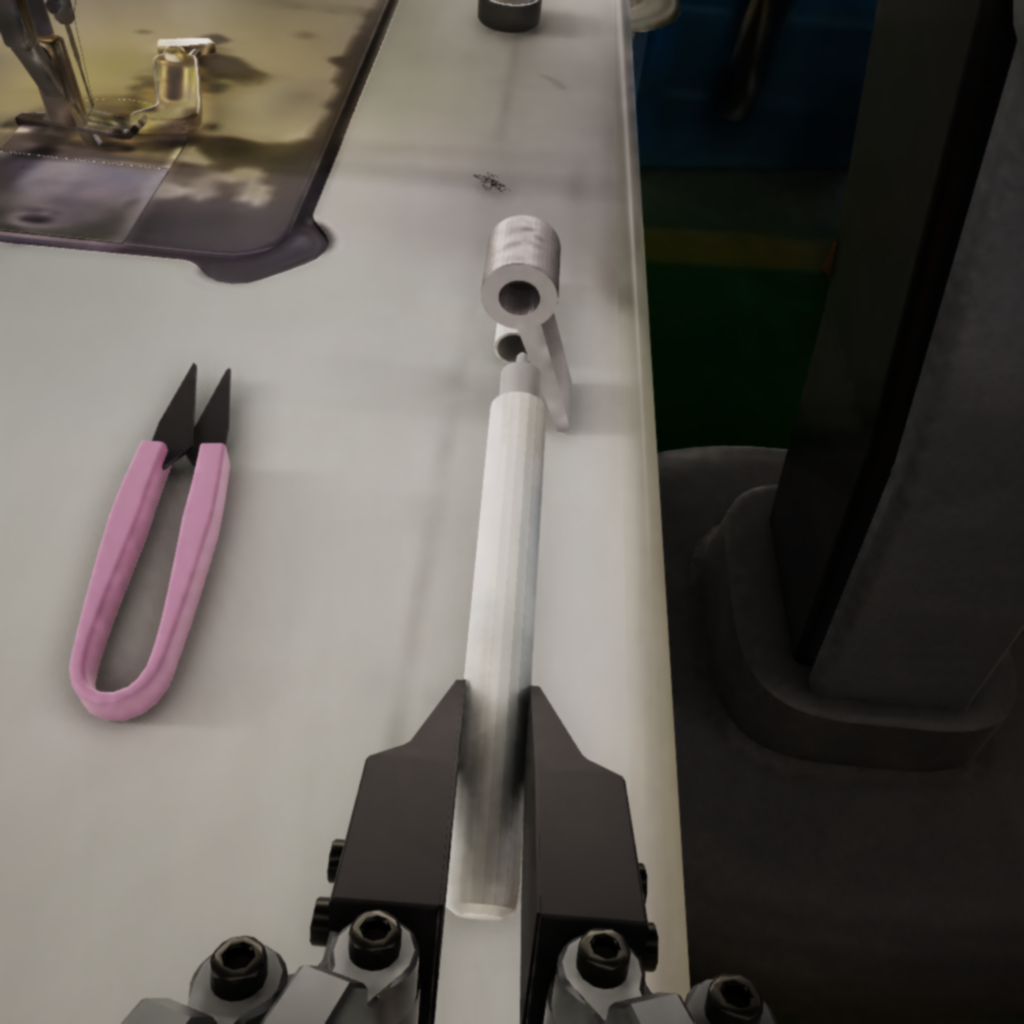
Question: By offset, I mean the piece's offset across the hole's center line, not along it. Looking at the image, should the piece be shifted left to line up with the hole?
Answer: Yes
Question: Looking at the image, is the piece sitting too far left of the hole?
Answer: No
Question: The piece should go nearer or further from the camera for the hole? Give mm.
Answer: Further, 2.1 mm.
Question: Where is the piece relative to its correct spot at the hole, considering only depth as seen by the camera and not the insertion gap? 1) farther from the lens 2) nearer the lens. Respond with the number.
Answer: 2
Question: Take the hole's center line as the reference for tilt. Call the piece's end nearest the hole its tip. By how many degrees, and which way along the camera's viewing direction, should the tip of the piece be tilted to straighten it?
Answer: 8.6° away from the camera
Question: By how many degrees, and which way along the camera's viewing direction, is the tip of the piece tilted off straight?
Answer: 8.6° toward the camera
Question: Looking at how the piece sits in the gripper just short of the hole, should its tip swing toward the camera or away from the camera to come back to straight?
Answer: Its tip should swing 8.6° away from the camera.
